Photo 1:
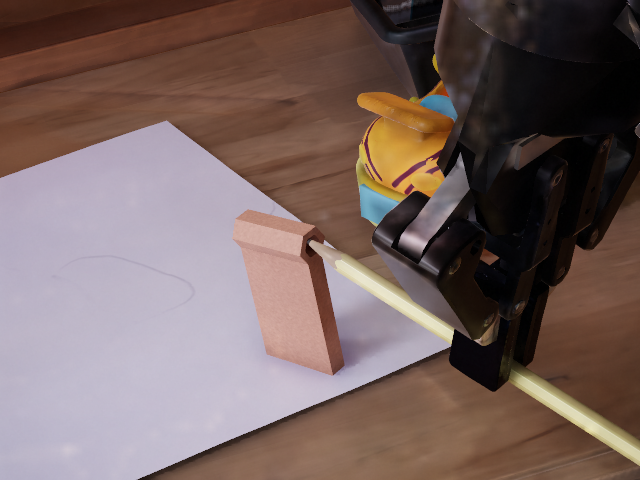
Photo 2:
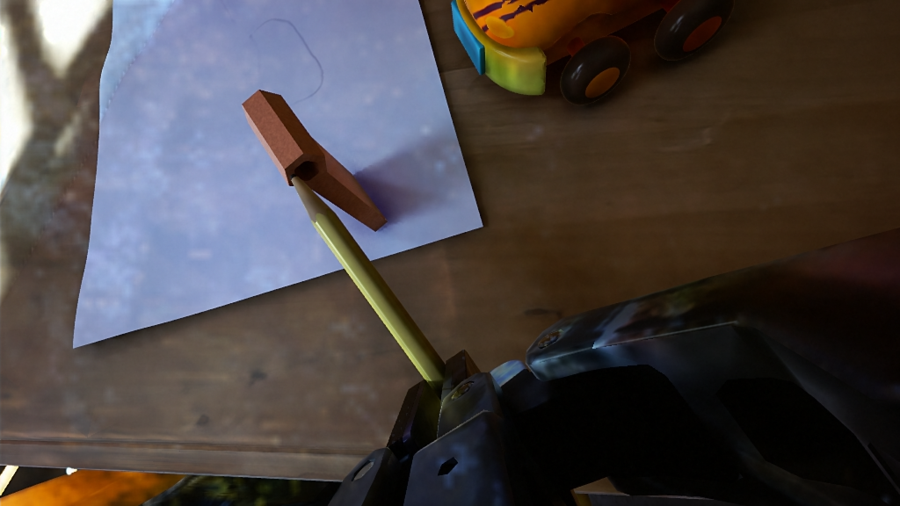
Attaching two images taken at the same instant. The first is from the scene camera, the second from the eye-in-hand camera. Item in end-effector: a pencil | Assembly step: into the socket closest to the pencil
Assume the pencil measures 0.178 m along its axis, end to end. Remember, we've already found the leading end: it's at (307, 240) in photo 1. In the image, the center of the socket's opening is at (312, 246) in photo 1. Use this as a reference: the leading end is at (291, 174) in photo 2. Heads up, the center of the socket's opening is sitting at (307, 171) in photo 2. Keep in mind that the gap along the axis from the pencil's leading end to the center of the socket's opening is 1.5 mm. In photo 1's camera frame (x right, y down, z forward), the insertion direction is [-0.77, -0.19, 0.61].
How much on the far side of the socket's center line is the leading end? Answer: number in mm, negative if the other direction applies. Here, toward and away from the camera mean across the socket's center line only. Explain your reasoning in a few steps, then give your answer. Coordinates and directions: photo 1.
Photo 1: leading end at (307, 240), socket at (312, 246)
Photo 2: leading end at (291, 174), socket at (307, 171)
Let g be the gap along the axis, d the offset away from photo 1's camera, and s the offset downward in photo 1
s ≈ -1.5 mm
In photo 1 it looks -2.1 mm out along the axis: 0.79 g + 0.61 d = -2.1
In photo 2 it looks -4.3 mm across the axis (right is positive): 0.91 d - 0.42 s = -4.3
Solving: g = 1.5 mm, d = -5.4 mm
=> -5.4
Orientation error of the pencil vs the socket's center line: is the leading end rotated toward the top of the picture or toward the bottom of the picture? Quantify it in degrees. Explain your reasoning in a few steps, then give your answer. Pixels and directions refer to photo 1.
Leading end at (307, 240)
50 mm back along its center line: (413, 308)
If it were straight, that would be at (416, 268)
The difference has a component of 39.6 px toward the bottom of the picture
At about 2.82 px/mm, that's 39.6 / 2.82 = 14.0 mm
Its back end leans asin(14.0 / 50) = 16° that way, so its leading end points toward the top of the picture
=> 16 deg up
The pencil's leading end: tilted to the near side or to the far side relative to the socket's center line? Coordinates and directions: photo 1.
Near side
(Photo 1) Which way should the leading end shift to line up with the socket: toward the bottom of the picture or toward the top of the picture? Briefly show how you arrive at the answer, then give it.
Leading end at (307, 240), socket at (312, 246)
Gap along the axis ≈ 1.5 mm
Pushed straight in, it lands at (304, 240)
Its miss has a component of 4.0 px toward the top of the picture
Scale that way ≈ 2.71 px/mm
Offset = 4.0 / 2.71 = 1.5 mm
=> Down
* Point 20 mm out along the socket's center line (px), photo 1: (354, 256)
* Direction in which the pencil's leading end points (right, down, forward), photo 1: [-0.76, -0.48, 0.44]
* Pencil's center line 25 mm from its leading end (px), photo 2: (339, 240)
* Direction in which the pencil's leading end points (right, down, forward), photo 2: [-0.59, -0.80, 0.03]
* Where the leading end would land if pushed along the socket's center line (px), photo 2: (289, 171)
